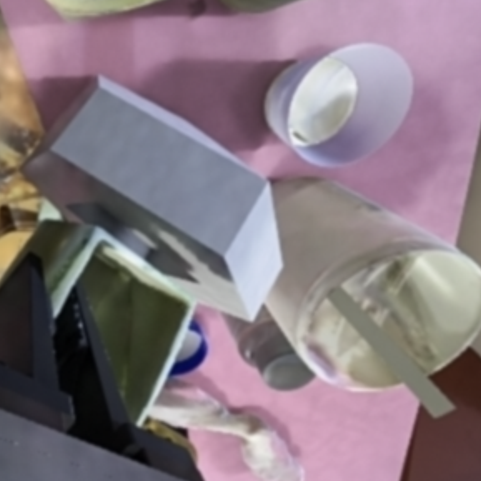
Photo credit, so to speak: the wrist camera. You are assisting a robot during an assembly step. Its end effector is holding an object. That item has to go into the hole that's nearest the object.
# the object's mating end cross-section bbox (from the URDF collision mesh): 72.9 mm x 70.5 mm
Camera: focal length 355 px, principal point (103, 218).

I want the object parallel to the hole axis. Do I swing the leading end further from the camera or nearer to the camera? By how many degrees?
0 degrees

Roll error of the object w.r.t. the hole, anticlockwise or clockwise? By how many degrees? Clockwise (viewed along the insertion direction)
Clockwise, 6 degrees

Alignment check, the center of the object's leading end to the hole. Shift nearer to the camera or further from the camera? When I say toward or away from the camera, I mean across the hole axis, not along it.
Further

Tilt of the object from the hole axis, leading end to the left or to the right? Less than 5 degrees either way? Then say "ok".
ok

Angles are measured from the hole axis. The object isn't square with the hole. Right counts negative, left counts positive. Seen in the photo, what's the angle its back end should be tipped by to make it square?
4°

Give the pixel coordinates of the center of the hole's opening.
(125, 241)

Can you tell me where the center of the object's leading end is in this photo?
(115, 255)

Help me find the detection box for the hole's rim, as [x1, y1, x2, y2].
[61, 201, 205, 286]

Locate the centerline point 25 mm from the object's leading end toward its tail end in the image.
(91, 297)

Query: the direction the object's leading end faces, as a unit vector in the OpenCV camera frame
[0.51, -0.83, 0.22]

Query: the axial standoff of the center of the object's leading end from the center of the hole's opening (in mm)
15.3 mm

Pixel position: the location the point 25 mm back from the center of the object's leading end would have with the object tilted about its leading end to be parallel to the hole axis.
(88, 295)

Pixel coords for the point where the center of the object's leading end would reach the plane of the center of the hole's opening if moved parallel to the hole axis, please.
(131, 231)
